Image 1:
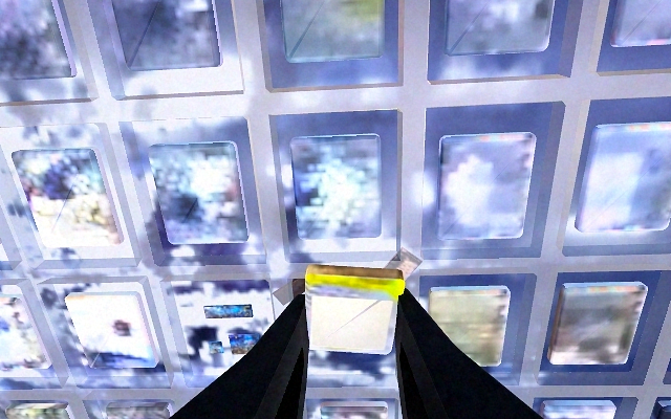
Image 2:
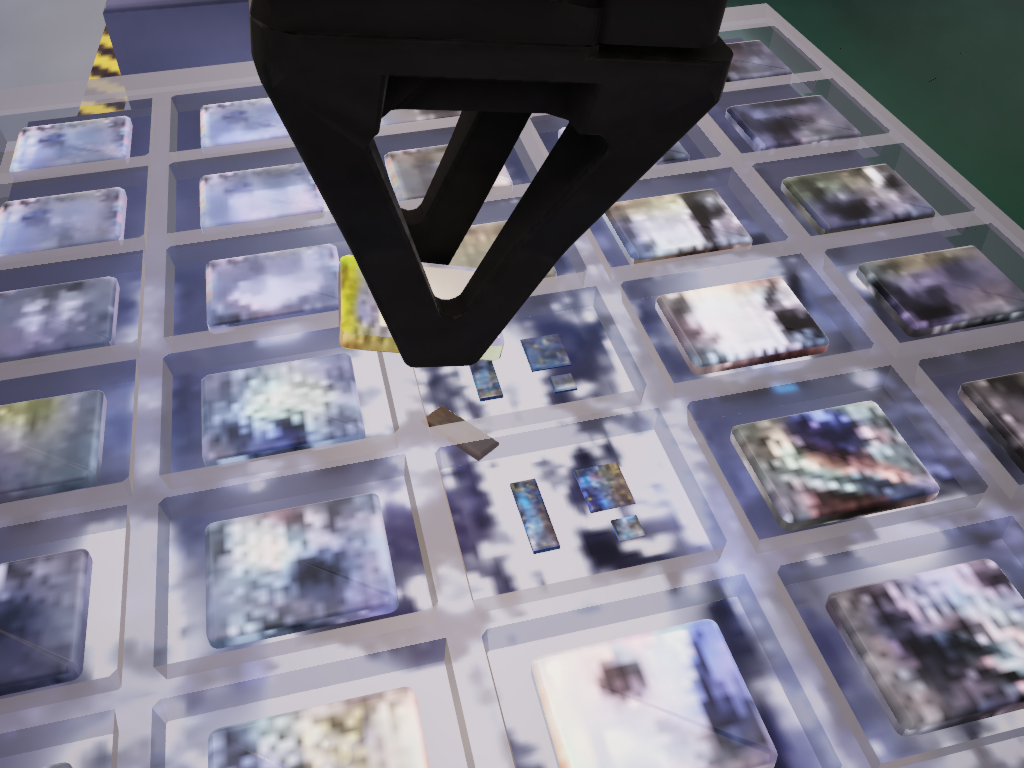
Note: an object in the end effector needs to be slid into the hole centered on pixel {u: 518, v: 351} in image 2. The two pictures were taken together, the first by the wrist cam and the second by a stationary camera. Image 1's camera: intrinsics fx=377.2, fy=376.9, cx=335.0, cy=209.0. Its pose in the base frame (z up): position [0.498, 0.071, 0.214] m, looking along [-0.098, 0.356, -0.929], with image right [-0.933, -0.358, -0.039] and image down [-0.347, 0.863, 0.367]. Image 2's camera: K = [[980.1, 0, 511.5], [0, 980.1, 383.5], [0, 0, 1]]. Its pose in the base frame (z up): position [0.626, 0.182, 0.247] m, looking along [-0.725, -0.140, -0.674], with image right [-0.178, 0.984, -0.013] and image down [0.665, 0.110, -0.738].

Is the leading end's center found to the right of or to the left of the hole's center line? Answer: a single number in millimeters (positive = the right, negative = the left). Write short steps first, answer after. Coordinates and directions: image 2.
Leading end at (417, 316), hole at (518, 351)
Gap along the axis ≈ 11.7 mm
Pushed straight in, it lands at (421, 359)
Its miss has a component of 97.8 px to the left
Scale that way ≈ 4.63 px/mm
Offset = 97.8 / 4.63 = 21.1 mm
Answer: -21.1
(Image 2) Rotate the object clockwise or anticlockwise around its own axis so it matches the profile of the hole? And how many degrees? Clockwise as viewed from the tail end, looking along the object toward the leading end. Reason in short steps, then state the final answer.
Across its leading end, its midline runs from (338, 309) to (492, 323)
Matched to the hole, that would run from (338, 314) to (491, 318)
So it's rolled about 6° clockwise
Answer: 6 degrees anticlockwise
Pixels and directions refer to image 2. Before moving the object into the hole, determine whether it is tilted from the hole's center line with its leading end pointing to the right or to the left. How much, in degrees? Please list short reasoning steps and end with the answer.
Leading end at (417, 316)
10 mm back along its center line: (424, 277)
If it were straight, that would be at (413, 277)
The difference has a component of 11.6 px to the right
At about 5.0 px/mm, that's 11.6 / 5.0 = 2.3 mm
Its tail end leans asin(2.3 / 10) = 13° that way, so its leading end points to the left
Answer: 13 degrees left
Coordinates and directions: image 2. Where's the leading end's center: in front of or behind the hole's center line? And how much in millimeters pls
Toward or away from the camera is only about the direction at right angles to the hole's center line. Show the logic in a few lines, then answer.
Image 2: leading end at (417, 316), hole at (518, 351)
Image 1: leading end at (351, 305), hole at (346, 335)
Let g be the gap along the axis, d the offset away from image 2's camera, and s the offset to the right in image 2
s ≈ -21.1 mm
In image 2 it looks 7.3 mm out along the axis: 0.76 g + 0.65 d + 0.04 s = 7.3
In image 1 it looks 1.4 mm across the axis (right is positive): 0.99 d - 0.12 s = 1.4
Solving: g = 11.7 mm, d = -1.1 mm
Answer: 1.1 mm in front
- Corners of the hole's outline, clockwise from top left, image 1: (286, 278), (400, 275), (399, 386), (299, 387)
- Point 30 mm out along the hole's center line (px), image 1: (344, 411)
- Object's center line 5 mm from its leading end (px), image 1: (351, 318)
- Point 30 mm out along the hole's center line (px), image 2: (517, 234)
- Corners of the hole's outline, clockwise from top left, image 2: (399, 316), (596, 285), (648, 388), (427, 427)
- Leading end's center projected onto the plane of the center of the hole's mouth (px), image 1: (351, 283)
